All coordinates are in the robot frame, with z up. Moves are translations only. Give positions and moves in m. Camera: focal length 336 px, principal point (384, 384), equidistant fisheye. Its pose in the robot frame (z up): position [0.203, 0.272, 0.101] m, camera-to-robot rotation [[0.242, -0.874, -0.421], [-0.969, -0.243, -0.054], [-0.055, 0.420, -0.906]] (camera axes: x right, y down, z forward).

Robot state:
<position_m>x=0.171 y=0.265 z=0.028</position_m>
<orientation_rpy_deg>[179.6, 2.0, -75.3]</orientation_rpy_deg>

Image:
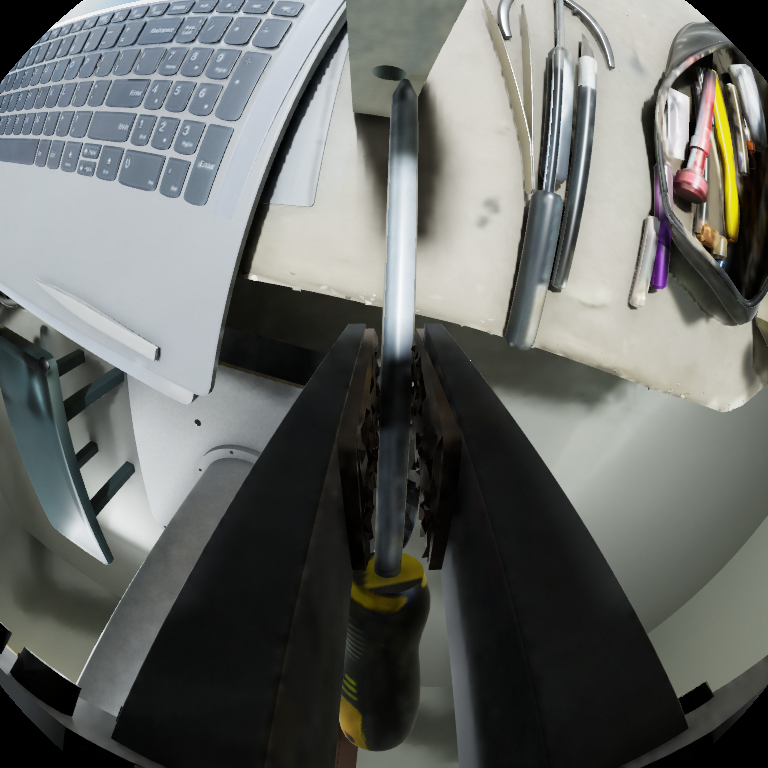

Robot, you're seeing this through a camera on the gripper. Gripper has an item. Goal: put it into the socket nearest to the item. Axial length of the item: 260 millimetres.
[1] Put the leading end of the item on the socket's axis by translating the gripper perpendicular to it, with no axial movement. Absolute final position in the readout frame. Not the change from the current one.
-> x=0.171 y=0.270 z=0.029
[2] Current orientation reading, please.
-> [179.6, 2.0, -75.3]
